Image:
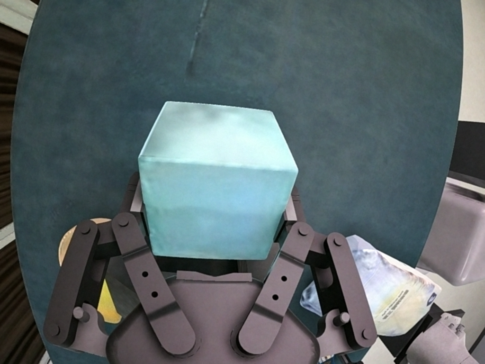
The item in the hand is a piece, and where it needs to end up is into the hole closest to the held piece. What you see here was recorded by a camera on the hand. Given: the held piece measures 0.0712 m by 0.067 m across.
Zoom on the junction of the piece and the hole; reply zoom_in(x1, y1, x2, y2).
zoom_in(70, 100, 310, 340)
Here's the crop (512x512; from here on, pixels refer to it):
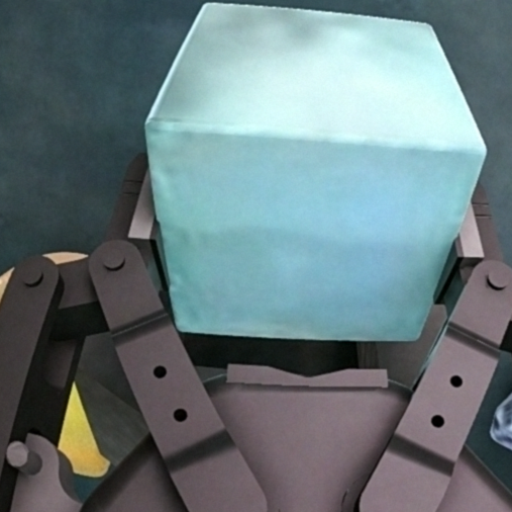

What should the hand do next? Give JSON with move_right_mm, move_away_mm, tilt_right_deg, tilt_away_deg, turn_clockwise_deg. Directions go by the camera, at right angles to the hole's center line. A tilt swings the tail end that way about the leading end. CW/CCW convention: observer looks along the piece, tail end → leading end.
{"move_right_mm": -8.0, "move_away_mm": 2.9, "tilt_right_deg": 1, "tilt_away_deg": 11, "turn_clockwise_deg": 1}

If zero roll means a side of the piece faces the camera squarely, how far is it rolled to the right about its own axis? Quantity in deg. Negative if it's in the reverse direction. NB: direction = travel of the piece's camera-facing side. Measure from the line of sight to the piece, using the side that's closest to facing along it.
3

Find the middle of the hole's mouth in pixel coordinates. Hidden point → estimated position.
(272, 301)

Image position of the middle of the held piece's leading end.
(298, 255)

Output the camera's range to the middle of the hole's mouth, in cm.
19.4 cm

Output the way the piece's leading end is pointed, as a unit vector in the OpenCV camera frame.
[-0.15, 0.78, 0.61]

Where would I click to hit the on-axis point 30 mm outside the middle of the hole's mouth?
(276, 232)

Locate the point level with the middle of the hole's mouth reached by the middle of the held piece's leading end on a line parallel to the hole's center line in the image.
(294, 309)

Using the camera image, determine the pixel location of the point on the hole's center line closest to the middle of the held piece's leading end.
(275, 248)

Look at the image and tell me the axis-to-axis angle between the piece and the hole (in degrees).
11
